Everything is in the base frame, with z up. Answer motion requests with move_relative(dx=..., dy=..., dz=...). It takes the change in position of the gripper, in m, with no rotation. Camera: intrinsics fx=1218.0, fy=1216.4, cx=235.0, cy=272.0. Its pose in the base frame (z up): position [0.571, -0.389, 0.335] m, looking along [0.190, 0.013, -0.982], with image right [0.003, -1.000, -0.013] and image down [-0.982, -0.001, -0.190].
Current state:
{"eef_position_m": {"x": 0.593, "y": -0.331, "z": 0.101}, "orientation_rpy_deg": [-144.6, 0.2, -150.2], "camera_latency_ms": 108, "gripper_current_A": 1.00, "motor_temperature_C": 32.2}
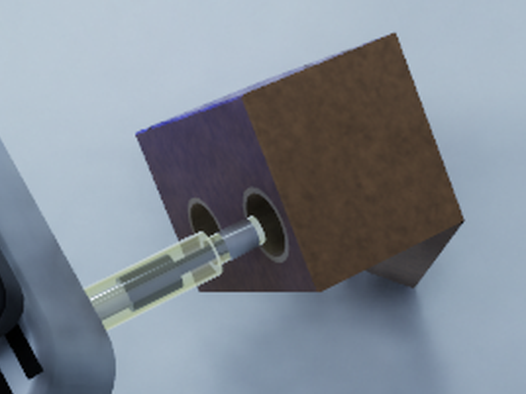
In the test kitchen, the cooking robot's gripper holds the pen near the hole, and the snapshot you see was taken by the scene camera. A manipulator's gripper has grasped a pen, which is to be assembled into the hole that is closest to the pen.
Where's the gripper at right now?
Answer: {"x": 0.593, "y": -0.331, "z": 0.101}
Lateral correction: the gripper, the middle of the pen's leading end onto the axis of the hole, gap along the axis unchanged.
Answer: move_relative(dx=0.000, dy=0.000, dz=0.000)
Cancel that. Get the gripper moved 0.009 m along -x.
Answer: move_relative(dx=-0.009, dy=0.000, dz=0.000)
